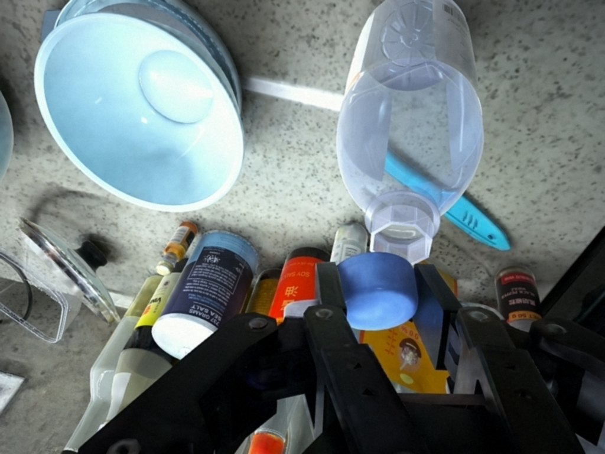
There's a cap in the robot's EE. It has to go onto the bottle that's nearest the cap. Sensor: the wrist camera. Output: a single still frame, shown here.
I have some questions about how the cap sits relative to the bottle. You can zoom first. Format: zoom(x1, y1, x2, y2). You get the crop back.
zoom(280, 150, 460, 330)
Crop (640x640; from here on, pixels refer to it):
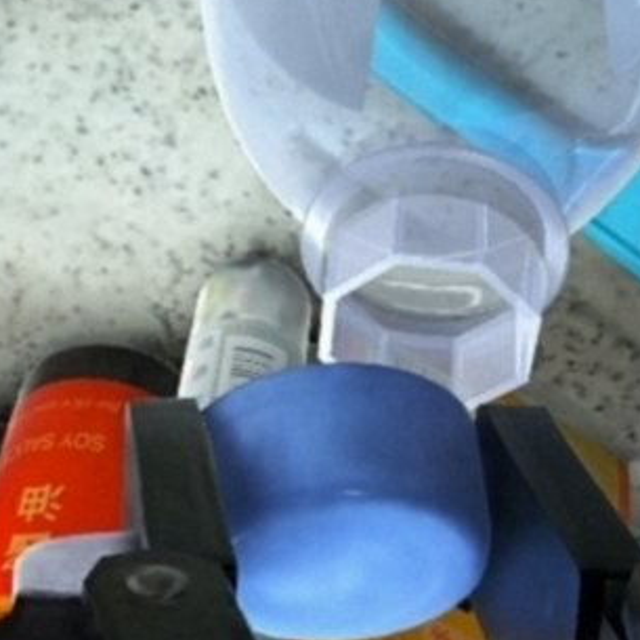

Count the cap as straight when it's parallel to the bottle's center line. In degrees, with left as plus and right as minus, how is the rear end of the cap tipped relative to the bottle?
-11°

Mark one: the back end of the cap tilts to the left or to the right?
right

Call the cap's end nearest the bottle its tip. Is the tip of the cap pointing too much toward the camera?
Yes

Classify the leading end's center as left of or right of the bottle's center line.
Left

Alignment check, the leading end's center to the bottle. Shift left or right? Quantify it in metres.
0.0100 m right

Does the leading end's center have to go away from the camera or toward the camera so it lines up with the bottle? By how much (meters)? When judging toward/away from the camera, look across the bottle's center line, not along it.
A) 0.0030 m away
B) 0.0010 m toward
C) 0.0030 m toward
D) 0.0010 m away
A

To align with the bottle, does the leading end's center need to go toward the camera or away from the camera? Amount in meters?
0.0030 m away

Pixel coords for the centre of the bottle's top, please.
[426, 338]

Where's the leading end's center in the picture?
[326, 451]

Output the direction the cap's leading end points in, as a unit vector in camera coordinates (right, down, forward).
[0.00, -0.75, 0.66]

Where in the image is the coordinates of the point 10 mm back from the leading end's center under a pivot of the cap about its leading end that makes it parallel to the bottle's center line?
[317, 522]

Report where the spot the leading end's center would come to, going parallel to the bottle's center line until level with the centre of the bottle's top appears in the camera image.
[342, 312]
